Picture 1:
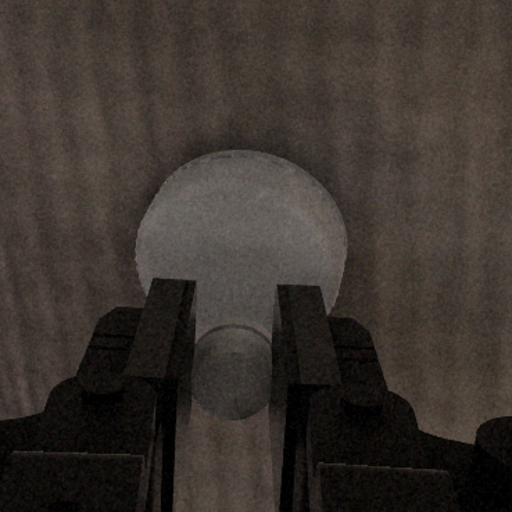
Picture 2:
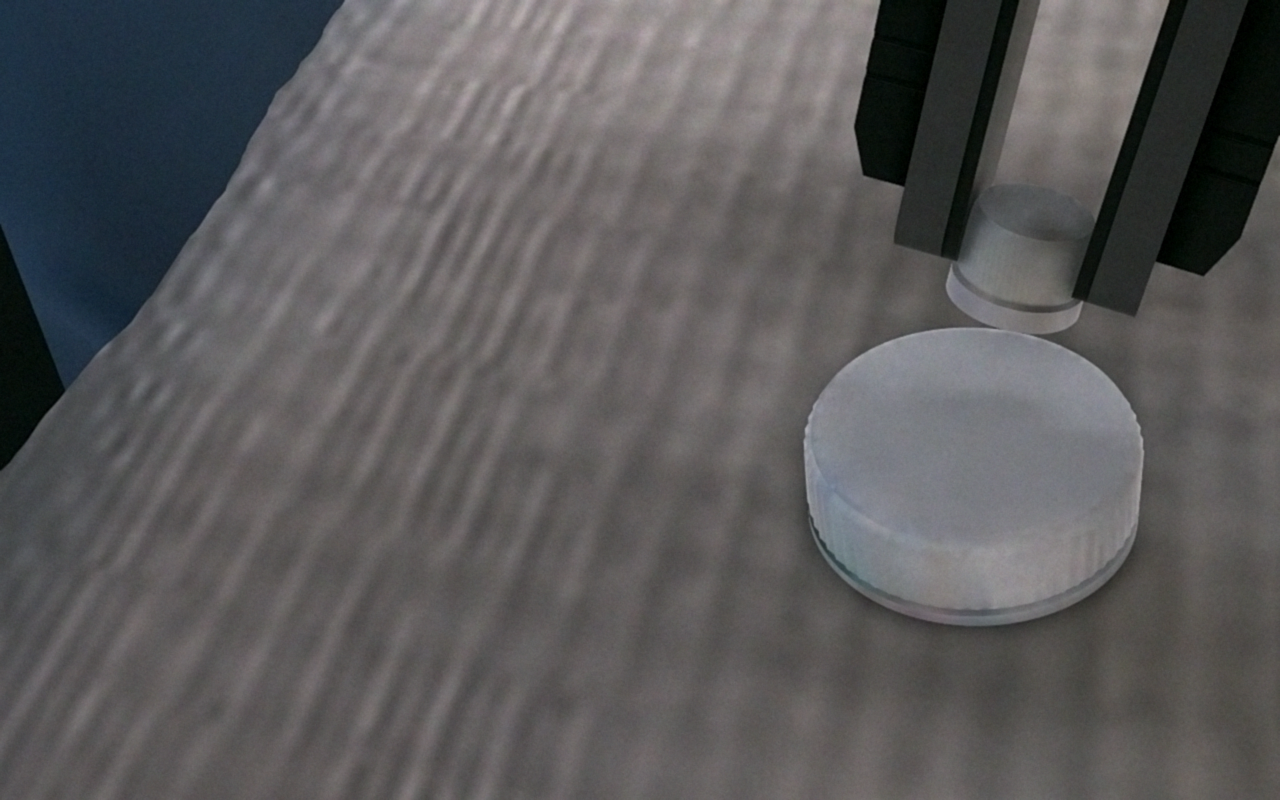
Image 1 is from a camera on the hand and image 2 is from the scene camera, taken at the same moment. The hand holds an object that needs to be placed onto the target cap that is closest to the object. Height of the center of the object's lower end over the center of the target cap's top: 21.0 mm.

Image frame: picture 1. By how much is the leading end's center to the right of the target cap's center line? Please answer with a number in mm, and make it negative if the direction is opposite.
4.7
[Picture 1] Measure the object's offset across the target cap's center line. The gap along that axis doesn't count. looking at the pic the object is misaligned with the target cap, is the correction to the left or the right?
to the left
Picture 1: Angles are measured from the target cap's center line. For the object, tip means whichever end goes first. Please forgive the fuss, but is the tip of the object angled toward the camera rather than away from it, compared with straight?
No
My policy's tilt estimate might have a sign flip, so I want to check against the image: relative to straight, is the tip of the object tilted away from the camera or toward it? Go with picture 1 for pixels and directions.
The tip is tilted away from the camera.
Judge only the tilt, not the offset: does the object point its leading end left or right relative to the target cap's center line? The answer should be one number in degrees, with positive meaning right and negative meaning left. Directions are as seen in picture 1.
-6
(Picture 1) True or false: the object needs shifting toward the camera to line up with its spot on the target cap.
True
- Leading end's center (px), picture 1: [234, 355]
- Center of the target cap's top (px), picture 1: [233, 274]
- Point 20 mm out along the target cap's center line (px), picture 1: [209, 339]
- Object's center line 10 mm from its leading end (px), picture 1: [232, 386]
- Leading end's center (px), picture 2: [1012, 297]
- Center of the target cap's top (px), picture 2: [971, 426]
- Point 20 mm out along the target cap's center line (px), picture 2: [975, 288]
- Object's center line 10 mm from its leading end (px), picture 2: [1035, 215]
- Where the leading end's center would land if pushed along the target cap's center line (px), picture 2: [1006, 443]
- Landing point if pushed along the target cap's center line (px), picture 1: [257, 285]
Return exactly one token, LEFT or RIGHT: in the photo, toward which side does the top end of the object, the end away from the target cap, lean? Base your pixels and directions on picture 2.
RIGHT
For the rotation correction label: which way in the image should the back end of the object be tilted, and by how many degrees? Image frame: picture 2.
Left, 11°
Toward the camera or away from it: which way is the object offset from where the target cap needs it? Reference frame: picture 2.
Toward
